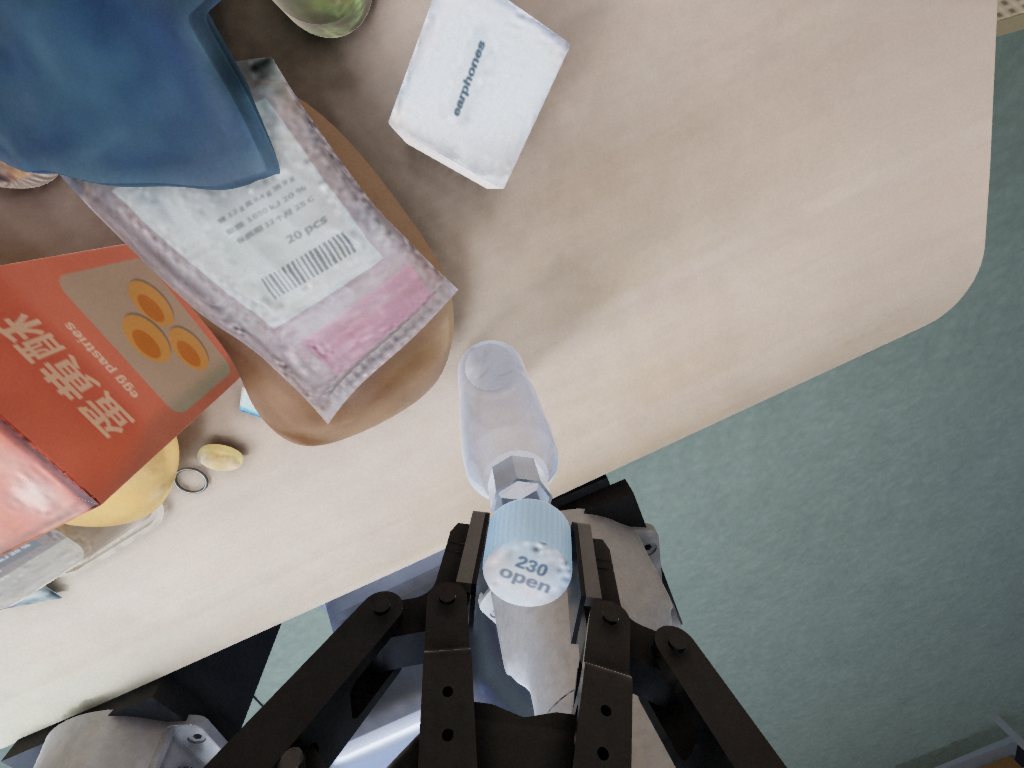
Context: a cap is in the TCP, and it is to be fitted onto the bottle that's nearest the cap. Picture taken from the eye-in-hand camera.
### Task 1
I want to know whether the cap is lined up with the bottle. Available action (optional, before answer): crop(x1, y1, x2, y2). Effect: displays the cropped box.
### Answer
crop(450, 440, 610, 600)
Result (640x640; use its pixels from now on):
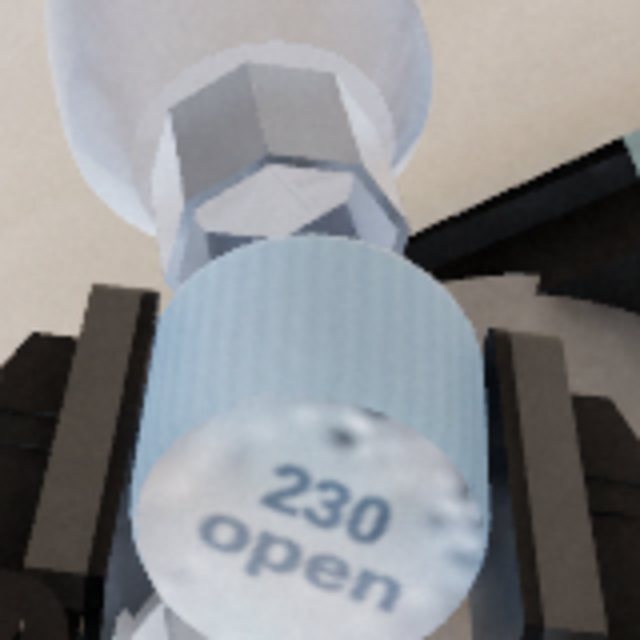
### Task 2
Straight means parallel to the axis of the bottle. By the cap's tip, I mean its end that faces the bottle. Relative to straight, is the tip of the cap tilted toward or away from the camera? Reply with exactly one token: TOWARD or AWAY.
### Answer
AWAY
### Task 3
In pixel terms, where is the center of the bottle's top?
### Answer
[287, 255]
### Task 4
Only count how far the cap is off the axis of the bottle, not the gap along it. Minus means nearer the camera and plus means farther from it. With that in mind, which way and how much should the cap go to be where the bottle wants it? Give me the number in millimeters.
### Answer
+3.4 mm
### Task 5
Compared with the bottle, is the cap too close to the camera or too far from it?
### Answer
Too close
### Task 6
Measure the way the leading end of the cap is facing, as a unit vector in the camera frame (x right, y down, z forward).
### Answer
[0.07, -0.36, 0.93]
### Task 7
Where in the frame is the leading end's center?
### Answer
[315, 369]
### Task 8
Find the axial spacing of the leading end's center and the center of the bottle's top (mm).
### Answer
21.9
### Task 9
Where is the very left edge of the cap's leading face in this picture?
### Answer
[152, 389]
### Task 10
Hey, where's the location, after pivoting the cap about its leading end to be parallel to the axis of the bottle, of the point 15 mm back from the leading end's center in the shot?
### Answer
[342, 482]
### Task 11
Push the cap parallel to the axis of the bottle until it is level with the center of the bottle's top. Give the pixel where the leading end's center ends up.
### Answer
[282, 231]
